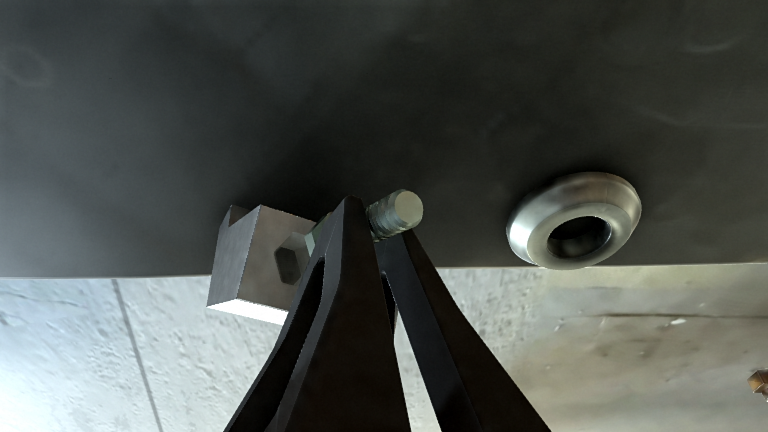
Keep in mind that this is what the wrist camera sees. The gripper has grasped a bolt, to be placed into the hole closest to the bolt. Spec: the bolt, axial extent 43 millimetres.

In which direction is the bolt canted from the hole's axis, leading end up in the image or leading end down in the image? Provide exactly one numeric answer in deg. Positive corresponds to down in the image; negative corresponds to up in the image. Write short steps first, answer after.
Leading end at (330, 245)
30 mm back along its center line: (380, 220)
If it were straight, that would be at (382, 225)
The difference has a component of 5.0 px up in the image
At about 4.45 px/mm, that's 5.0 / 4.45 = 1.1 mm
Its rear end leans asin(1.1 / 30) = 2° that way, so its leading end points down in the image
=> 2
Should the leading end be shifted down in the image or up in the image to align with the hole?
down
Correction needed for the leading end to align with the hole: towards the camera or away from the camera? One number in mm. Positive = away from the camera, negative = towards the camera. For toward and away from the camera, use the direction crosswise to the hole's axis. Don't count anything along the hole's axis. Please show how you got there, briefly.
Leading end at (330, 245), hole at (301, 260)
Gap along the axis ≈ 13.8 mm
Pushed straight in, it lands at (312, 251)
Its miss has a component of 12.8 px away from the camera
Scale that way ≈ 3.26 px/mm
Offset = 12.8 / 3.26 = 3.9 mm
=> -3.9
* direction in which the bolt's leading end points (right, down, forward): [-0.45, 0.22, 0.86]
